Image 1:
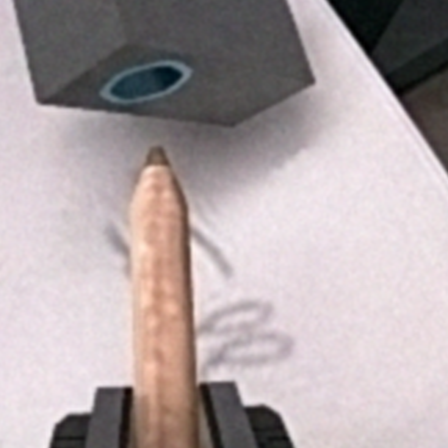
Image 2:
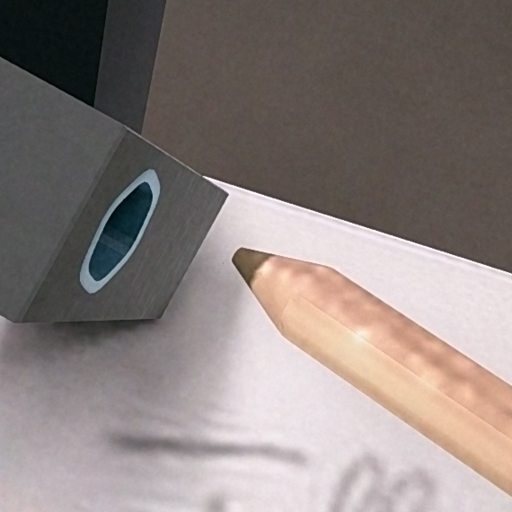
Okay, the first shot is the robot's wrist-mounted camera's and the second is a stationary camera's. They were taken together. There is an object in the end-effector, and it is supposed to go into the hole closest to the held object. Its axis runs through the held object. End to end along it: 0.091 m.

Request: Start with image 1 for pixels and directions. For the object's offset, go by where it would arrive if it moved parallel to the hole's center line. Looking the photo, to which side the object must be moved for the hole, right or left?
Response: Right
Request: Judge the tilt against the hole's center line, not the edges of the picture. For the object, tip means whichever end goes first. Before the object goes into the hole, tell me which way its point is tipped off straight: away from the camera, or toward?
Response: Away
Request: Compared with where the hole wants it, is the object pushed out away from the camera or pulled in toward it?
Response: Pulled in
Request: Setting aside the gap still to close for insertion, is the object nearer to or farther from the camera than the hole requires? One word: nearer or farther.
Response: nearer
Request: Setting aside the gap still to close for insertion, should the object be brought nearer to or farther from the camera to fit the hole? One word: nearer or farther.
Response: farther
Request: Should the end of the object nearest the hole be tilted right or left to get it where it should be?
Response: left
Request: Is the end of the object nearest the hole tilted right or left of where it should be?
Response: right
